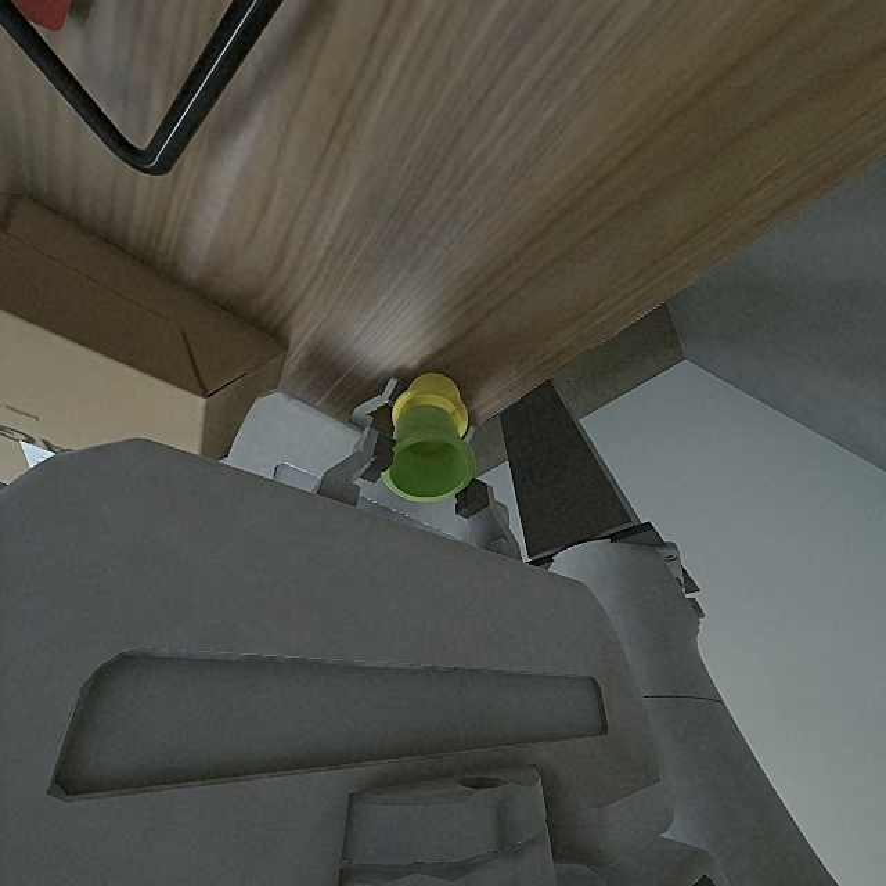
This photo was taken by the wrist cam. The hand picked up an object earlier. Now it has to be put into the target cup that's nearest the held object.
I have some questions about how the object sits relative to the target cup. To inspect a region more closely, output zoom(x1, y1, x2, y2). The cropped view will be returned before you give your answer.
zoom(340, 320, 490, 470)
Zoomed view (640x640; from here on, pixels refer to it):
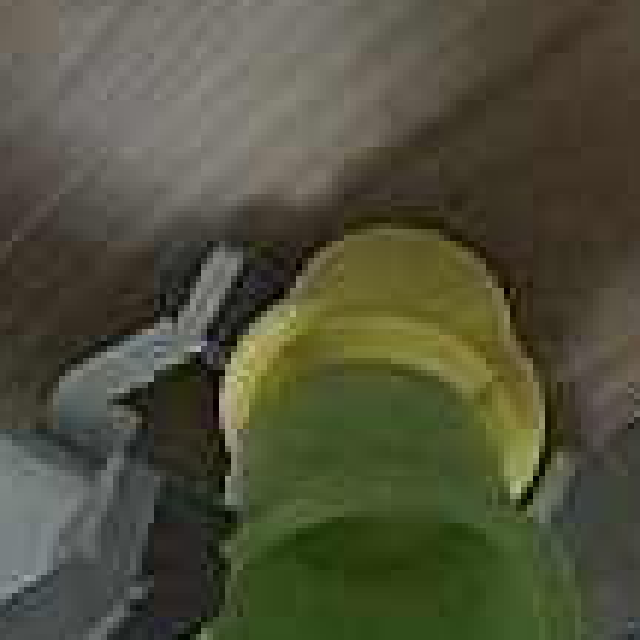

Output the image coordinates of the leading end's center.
(364, 471)

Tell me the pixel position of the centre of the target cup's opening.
(381, 432)

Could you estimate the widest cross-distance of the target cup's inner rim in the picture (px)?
265

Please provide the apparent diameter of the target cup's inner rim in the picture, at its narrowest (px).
214

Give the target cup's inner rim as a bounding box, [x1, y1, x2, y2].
[249, 315, 513, 533]

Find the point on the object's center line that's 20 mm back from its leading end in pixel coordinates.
(372, 556)

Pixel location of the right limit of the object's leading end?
(492, 482)

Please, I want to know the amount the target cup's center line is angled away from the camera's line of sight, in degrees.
35

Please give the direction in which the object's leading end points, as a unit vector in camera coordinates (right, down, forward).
[-0.10, -0.61, 0.78]

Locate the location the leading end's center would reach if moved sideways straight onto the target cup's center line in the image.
(368, 509)

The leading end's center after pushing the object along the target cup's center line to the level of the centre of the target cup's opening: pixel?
(378, 396)

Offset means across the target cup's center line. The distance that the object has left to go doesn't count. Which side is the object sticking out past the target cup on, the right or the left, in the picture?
left

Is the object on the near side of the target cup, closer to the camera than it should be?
Yes

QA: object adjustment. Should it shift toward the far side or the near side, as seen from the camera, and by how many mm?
Far side, 7.0 mm

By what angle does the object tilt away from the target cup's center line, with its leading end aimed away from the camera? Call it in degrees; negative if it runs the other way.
2

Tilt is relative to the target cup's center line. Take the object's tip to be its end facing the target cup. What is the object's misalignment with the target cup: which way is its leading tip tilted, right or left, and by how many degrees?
Left, 9 degrees

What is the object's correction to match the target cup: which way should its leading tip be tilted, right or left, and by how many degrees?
Right, 9 degrees
